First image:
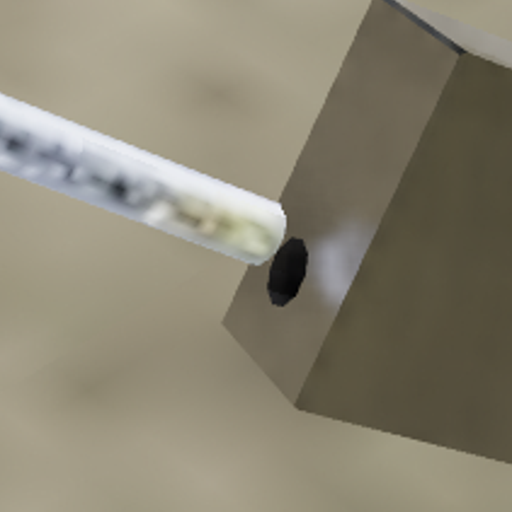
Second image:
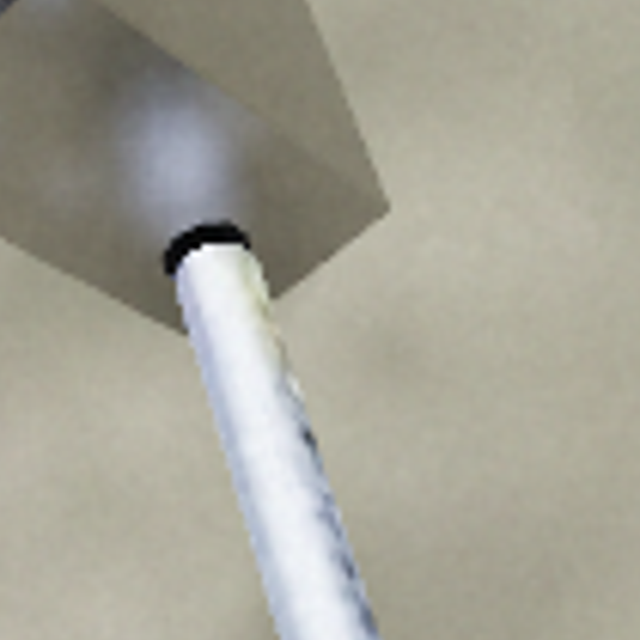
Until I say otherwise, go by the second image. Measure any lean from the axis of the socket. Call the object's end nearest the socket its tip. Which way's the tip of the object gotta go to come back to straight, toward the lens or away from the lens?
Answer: Toward
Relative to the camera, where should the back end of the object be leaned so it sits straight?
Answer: Away from the camera
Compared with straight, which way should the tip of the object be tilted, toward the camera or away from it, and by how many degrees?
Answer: Toward the camera, 4°
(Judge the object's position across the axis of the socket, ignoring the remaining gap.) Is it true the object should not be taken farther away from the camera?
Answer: No
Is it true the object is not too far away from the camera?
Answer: Yes
